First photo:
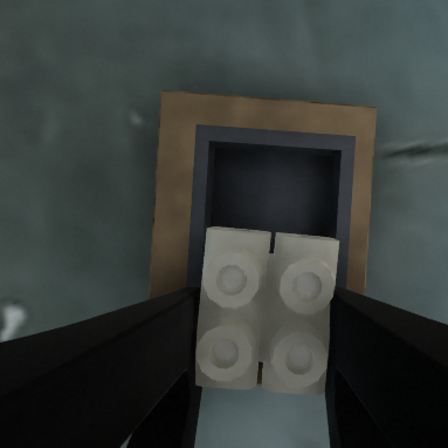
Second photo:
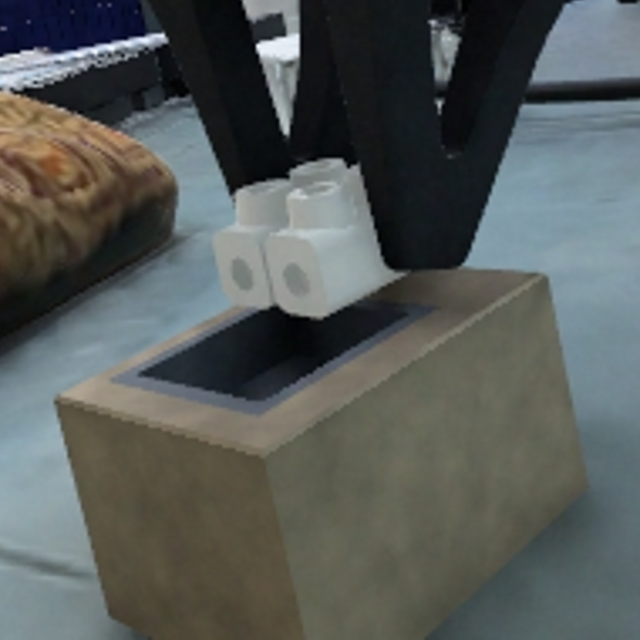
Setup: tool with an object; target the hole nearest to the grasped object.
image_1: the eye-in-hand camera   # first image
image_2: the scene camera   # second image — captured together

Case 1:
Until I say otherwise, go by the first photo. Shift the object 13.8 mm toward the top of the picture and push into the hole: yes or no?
No. Twist the object 2.1° anticlockwise, as seen from its rear end. Then make that move, and slide it straight in.

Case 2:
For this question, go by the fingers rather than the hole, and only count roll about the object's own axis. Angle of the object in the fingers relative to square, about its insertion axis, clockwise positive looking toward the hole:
+5.2°

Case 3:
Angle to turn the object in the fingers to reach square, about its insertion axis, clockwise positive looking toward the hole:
-5.2°
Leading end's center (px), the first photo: (266, 298)
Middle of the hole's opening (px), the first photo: (271, 219)
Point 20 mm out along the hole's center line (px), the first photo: (272, 222)
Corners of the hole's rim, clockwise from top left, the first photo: (209, 140), (341, 150), (332, 296), (200, 289)
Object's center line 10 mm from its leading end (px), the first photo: (266, 312)
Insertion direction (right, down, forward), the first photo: [-0.06, -0.01, 1.00]
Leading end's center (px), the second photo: (338, 279)
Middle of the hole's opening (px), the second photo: (273, 344)
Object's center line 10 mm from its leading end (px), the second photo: (323, 209)
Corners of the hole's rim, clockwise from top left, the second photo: (134, 374), (281, 298), (411, 313), (261, 402)
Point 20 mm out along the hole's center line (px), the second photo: (238, 194)
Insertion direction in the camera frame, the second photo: [0.22, 0.97, 0.12]
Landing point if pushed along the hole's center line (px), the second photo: (344, 304)
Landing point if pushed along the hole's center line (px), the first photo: (266, 294)
